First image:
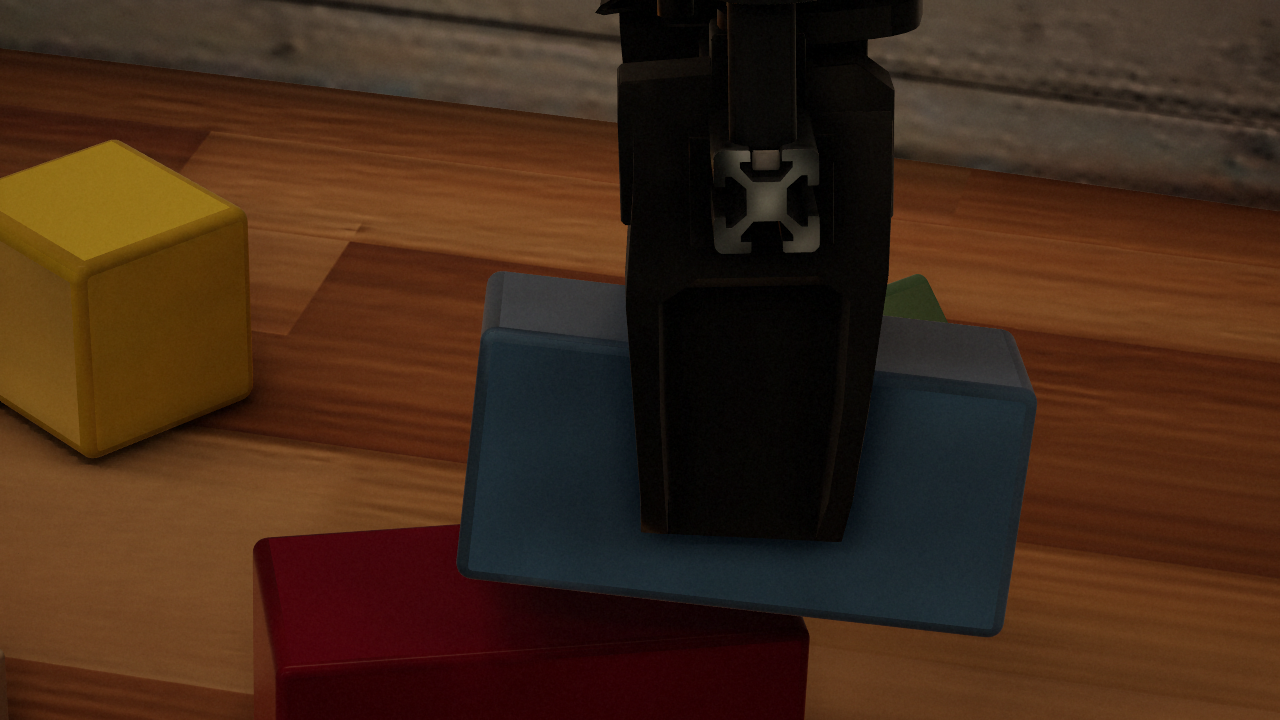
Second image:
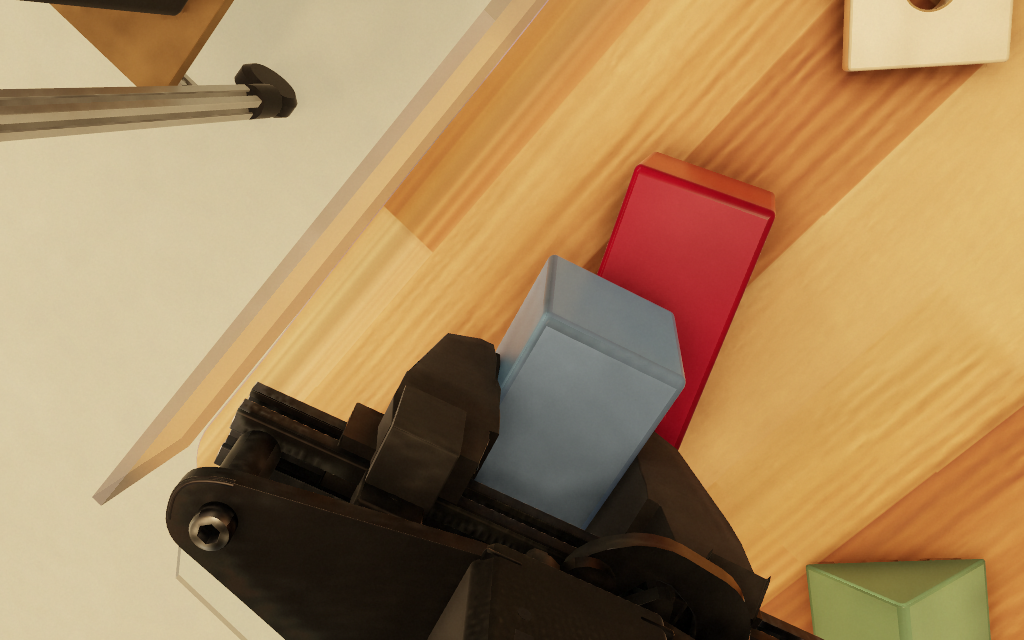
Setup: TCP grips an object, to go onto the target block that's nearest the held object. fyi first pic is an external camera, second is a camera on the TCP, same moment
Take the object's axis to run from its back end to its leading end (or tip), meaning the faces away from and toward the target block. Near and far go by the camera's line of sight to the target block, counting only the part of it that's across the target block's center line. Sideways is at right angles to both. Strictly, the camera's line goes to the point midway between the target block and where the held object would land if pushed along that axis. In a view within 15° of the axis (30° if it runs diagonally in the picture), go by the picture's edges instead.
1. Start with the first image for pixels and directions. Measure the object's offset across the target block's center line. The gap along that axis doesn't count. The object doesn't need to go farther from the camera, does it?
Yes, it does.
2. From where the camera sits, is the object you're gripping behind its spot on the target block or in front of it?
In front
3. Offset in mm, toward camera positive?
11.6 mm
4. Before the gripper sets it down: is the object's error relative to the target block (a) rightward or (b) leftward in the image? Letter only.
a
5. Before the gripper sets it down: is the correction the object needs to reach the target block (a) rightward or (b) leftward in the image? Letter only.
b
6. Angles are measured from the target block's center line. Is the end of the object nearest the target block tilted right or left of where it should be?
left
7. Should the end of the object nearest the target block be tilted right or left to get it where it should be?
right
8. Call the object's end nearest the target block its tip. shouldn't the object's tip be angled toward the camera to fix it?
no
